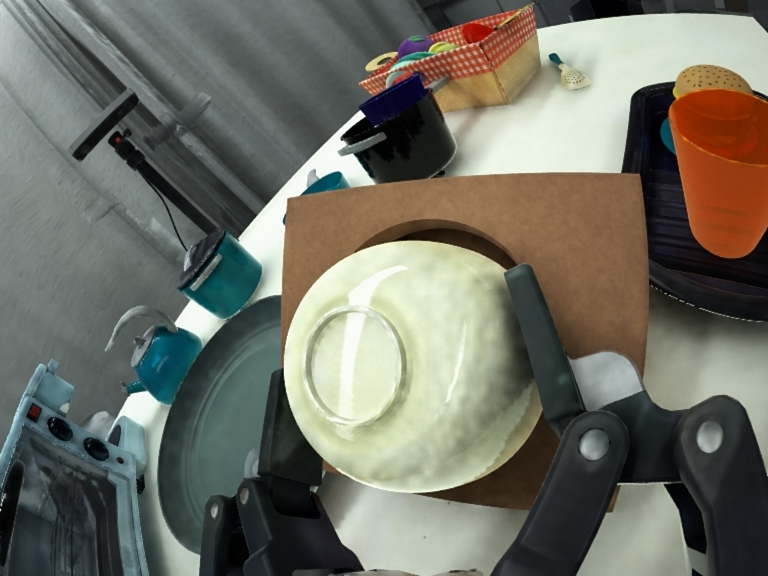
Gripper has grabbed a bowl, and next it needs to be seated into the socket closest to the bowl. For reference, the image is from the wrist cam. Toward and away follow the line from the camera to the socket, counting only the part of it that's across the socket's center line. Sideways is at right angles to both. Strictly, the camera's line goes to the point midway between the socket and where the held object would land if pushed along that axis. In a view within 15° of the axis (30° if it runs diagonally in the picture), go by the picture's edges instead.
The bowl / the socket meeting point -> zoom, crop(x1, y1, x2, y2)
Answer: crop(230, 60, 690, 520)
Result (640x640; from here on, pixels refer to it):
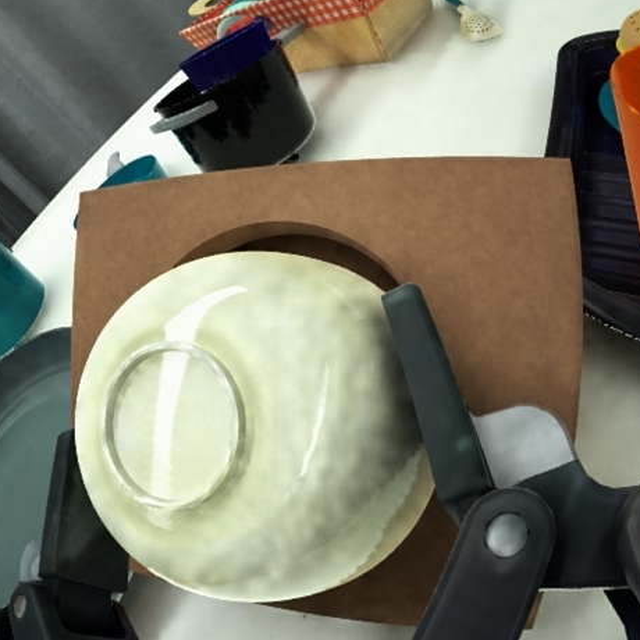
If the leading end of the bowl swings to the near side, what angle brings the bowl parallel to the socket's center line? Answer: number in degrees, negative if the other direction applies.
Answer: -3
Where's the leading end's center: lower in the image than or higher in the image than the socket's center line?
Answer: lower
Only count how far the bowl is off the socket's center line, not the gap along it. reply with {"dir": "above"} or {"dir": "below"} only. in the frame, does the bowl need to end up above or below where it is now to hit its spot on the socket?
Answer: {"dir": "above"}
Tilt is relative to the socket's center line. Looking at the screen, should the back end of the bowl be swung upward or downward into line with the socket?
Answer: downward
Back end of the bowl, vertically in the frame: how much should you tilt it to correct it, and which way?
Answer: 12°, down
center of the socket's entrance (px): (268, 376)
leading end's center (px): (263, 425)
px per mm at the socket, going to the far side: 3.7
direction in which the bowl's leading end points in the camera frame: [0.52, 0.20, 0.83]
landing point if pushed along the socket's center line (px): (280, 414)
